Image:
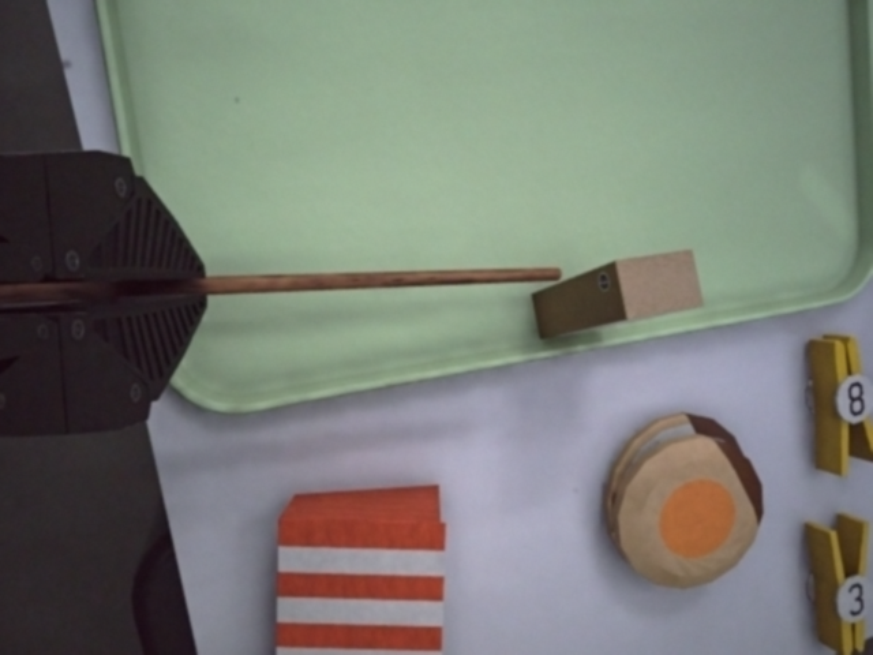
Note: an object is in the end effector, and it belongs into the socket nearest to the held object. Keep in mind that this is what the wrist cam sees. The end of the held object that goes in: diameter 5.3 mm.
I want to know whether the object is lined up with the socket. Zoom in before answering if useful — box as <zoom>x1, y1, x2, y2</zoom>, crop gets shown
<zoom>470, 210, 640, 380</zoom>
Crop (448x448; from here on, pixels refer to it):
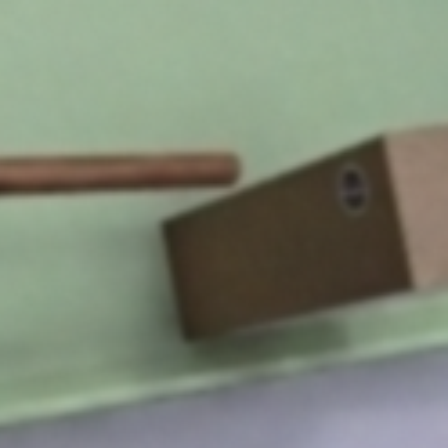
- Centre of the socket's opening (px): (352, 189)
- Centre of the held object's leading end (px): (235, 169)
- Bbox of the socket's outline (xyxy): [340, 168, 365, 211]
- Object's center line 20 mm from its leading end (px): (108, 173)
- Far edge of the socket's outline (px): (341, 191)
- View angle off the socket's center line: 58°
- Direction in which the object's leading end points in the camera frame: [0.95, -0.06, 0.32]
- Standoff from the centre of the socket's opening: 13.7 mm
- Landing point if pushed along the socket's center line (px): (317, 157)

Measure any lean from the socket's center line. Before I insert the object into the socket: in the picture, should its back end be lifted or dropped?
Dropped

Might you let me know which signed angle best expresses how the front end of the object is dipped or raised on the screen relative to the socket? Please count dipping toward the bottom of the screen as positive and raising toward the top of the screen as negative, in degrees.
+6°

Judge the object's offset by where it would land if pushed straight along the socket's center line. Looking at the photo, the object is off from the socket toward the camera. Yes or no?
No

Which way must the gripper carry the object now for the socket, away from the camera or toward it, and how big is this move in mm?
Toward the camera, 8.0 mm.

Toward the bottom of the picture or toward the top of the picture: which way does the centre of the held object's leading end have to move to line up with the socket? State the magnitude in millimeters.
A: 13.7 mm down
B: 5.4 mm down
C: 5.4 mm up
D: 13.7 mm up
B
